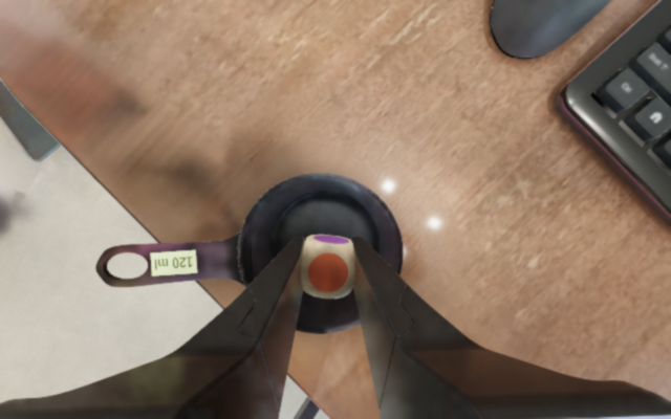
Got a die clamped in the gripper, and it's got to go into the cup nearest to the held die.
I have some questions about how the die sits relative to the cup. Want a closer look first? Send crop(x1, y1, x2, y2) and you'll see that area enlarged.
crop(200, 119, 500, 419)
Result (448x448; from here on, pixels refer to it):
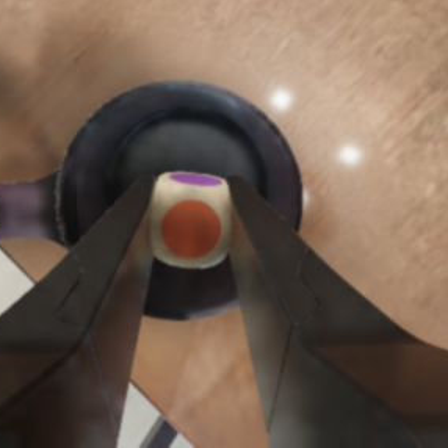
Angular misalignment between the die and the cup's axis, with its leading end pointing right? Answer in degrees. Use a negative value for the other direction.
-3
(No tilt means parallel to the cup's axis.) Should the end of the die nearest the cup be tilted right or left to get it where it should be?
right
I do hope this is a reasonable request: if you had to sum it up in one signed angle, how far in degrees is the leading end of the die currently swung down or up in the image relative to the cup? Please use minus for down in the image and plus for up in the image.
+4°
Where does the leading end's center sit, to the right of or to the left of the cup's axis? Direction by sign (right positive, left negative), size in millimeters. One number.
4.9
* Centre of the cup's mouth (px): [178, 200]
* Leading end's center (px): [191, 205]
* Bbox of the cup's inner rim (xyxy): [60, 84, 298, 316]
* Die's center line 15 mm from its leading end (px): [191, 221]
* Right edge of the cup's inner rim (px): [298, 200]
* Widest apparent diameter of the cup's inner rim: 238 px
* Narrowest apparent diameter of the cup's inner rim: 231 px
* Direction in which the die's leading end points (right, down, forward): [-0.03, -0.07, 1.00]
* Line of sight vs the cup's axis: 12°
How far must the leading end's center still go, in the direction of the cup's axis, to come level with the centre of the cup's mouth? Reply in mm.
Hard to tell when looking along the axis: probably 4 to 17 mm. A look from the side would settle it.
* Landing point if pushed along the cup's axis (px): [192, 200]
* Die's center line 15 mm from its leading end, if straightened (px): [188, 216]
